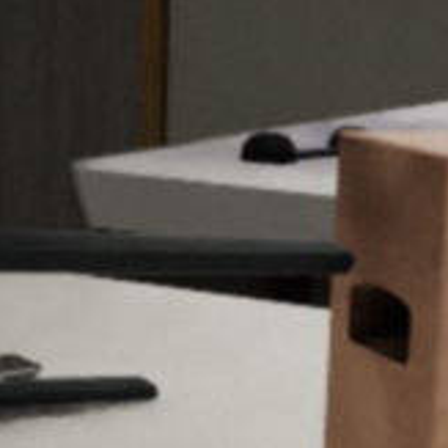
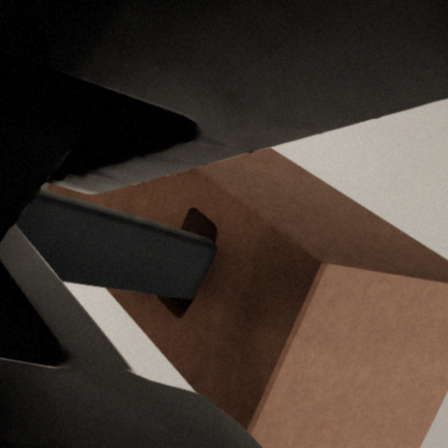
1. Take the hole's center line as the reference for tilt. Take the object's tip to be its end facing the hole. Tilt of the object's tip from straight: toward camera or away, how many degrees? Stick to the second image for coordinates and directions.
Away, 4°

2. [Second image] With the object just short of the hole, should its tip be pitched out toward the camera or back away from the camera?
Out toward the camera

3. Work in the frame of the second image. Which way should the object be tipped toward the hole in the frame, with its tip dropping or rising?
rising

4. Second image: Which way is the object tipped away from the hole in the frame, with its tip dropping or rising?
dropping

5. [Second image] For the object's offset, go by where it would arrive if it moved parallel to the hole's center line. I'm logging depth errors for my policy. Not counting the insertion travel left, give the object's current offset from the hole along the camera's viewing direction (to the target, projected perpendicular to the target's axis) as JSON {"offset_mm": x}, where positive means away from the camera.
{"offset_mm": -10}

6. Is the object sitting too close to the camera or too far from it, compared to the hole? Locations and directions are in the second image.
Too close
